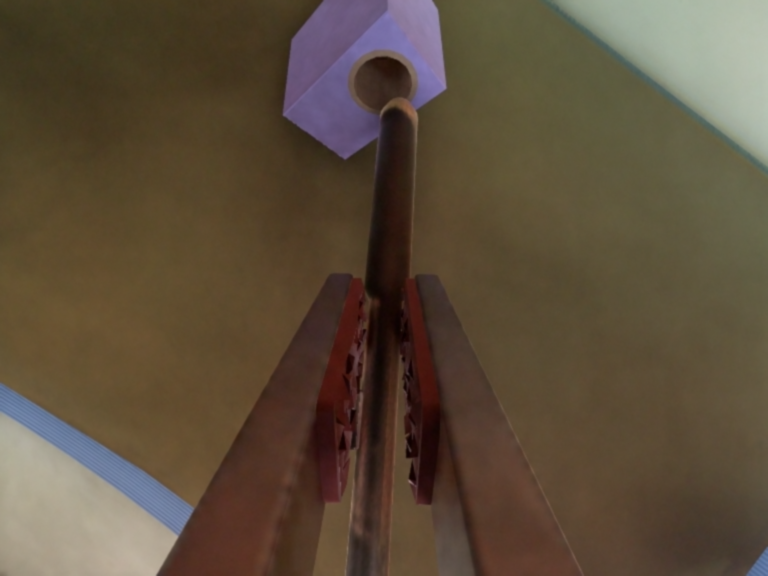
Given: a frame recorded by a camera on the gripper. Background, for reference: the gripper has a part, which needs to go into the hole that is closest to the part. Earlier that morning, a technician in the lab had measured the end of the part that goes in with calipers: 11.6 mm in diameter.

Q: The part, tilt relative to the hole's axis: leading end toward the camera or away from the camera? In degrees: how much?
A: Toward, 0.5°

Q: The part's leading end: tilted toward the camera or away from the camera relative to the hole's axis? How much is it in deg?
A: Toward, 0.5°

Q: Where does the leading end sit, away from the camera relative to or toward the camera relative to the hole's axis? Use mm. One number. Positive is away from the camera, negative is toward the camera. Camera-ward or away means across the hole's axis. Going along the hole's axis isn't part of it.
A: 5

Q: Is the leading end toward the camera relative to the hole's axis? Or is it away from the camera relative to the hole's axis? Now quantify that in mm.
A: Away, 5 mm

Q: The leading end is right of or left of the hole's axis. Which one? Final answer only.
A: Right

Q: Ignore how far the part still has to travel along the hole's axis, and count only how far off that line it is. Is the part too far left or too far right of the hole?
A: right
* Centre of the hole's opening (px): (383, 85)
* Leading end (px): (399, 108)
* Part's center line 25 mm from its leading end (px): (394, 174)
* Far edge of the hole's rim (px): (384, 110)
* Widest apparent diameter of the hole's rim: 58 px
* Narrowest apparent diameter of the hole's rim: 54 px
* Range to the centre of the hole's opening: 11.4 cm
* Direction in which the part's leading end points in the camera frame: [0.07, -0.94, 0.32]
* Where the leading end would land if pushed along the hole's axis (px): (399, 100)
